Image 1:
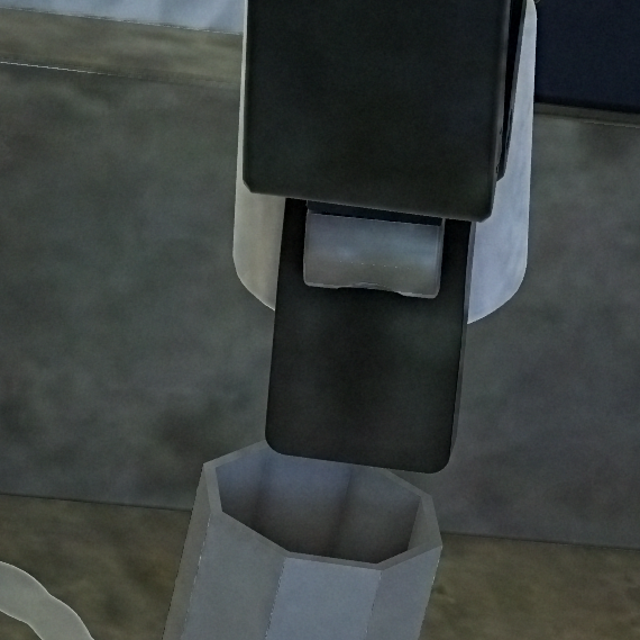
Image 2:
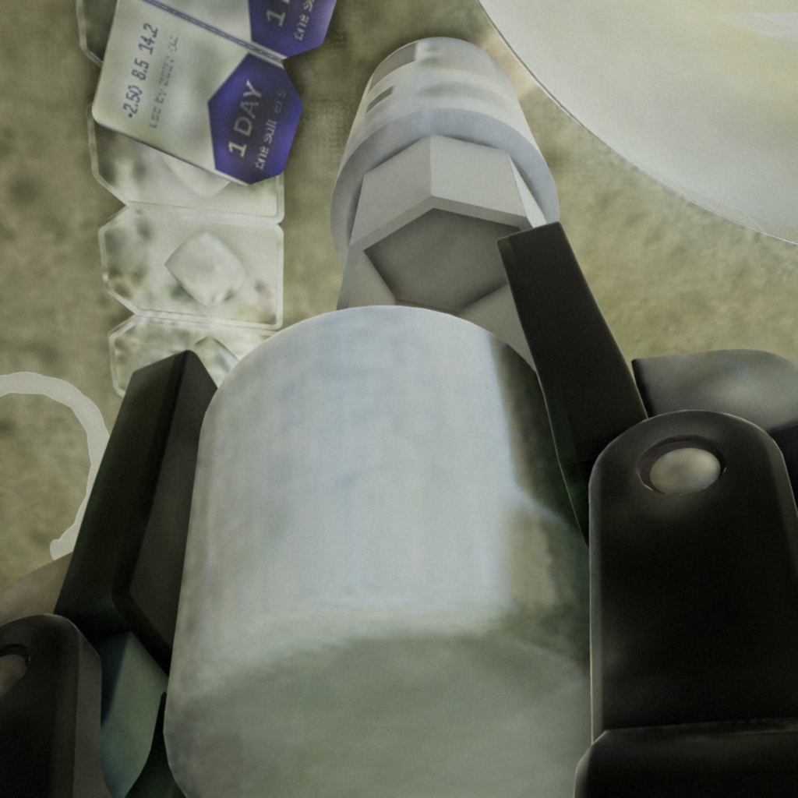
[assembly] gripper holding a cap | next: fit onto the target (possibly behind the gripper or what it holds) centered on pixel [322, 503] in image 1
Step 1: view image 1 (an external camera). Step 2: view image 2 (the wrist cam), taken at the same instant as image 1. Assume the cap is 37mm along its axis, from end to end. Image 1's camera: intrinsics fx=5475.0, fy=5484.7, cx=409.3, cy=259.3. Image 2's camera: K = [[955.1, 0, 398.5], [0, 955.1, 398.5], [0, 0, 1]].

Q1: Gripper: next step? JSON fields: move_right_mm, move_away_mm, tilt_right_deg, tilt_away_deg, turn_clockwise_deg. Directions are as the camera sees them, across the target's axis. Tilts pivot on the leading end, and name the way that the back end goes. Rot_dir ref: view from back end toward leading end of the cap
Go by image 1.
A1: {"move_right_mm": 0.0, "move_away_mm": -8.2, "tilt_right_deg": 10, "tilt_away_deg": 1, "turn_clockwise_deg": 0}
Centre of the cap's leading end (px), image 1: (379, 275)
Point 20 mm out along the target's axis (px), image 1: (358, 356)
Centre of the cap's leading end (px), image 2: (379, 441)
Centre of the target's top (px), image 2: (450, 313)
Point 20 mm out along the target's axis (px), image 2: (454, 387)
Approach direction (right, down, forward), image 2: [0.02, -0.47, 0.88]
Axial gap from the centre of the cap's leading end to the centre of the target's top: 26.8 mm
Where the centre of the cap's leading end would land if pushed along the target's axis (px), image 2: (388, 333)
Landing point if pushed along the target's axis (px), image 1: (330, 472)
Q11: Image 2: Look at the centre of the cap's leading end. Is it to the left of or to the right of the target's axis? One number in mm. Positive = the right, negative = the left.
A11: -7.7
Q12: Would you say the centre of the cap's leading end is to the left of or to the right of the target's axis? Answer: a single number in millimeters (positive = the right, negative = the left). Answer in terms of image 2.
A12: -7.7
